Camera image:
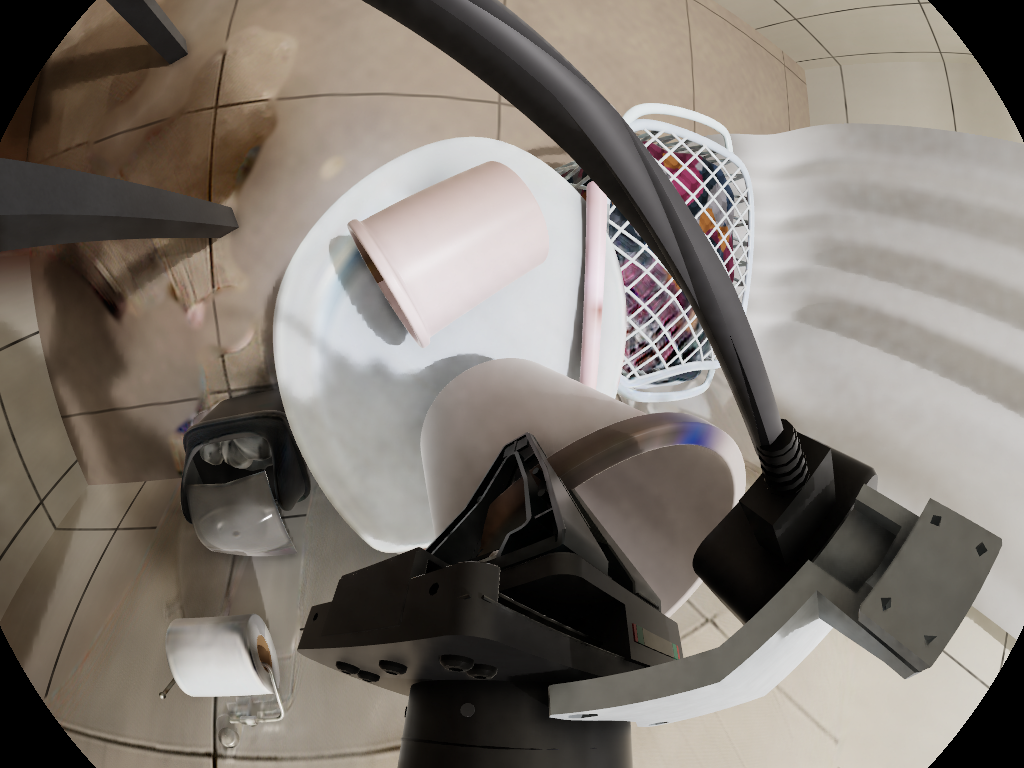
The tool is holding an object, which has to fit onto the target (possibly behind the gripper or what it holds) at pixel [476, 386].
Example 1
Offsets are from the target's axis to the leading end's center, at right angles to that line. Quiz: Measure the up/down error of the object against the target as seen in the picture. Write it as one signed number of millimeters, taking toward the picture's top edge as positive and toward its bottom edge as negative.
-20 mm
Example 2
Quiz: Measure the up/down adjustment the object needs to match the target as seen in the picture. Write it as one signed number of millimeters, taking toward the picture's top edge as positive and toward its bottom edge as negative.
+20 mm
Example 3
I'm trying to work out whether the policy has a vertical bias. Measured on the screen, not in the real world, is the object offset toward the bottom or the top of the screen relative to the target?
Bottom
